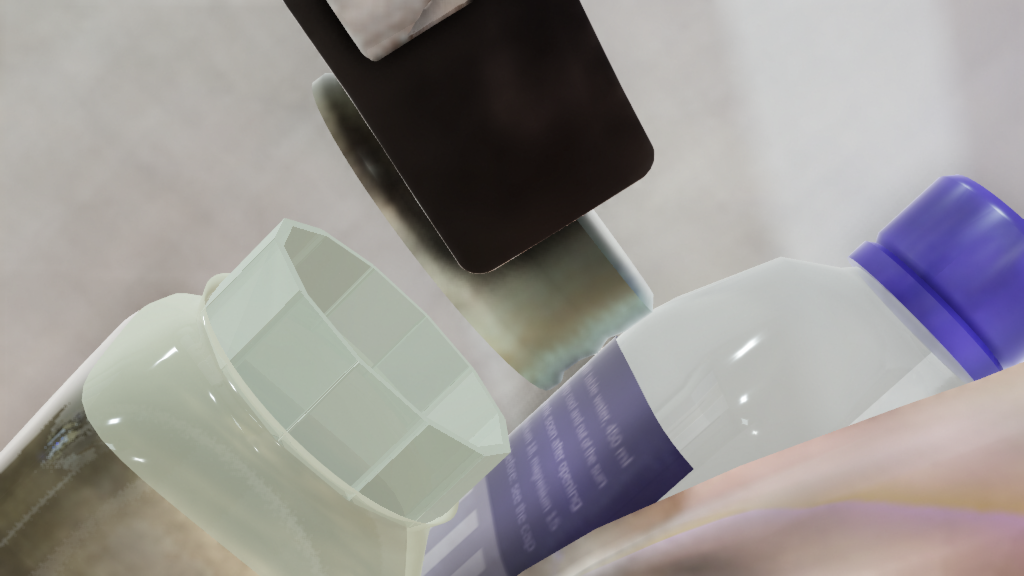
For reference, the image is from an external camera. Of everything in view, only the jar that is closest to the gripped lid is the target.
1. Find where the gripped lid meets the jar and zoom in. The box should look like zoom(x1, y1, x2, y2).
zoom(160, 6, 730, 576)
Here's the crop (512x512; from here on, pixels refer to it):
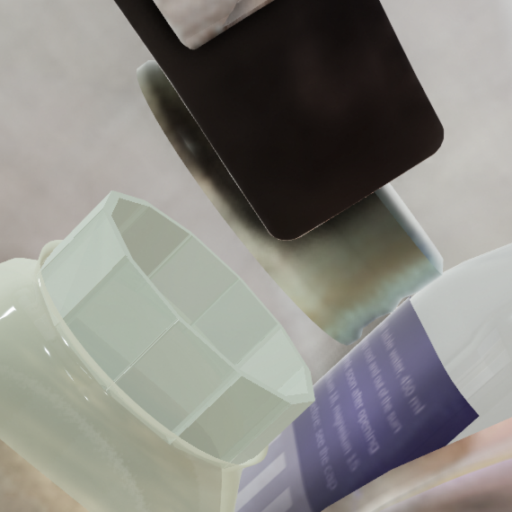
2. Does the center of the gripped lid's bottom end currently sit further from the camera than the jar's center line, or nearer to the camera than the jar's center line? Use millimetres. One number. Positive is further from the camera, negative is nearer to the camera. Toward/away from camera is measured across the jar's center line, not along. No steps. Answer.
-2
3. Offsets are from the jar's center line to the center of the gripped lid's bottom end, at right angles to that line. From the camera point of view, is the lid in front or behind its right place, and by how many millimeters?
In front, 2 mm
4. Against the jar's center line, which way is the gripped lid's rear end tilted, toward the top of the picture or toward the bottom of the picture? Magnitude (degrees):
Down, 8°
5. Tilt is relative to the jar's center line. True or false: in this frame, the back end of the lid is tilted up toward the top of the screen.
False
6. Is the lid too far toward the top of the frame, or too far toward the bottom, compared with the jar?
Too far toward the top
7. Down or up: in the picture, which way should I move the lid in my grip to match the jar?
down
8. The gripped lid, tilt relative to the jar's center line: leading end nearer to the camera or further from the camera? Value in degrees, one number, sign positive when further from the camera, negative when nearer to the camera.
-1
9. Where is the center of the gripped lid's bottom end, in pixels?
[247, 206]
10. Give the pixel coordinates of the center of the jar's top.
[213, 295]
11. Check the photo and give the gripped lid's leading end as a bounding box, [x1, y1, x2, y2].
[136, 68, 350, 346]
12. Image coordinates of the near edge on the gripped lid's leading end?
[224, 225]
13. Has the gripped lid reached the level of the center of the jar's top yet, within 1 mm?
No
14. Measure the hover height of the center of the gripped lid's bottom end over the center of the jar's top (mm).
12 mm
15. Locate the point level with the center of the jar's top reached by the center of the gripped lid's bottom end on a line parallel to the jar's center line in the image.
[184, 269]
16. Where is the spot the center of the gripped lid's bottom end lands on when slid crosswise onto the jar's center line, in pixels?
[276, 233]
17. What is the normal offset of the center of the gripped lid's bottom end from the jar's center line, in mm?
5 mm
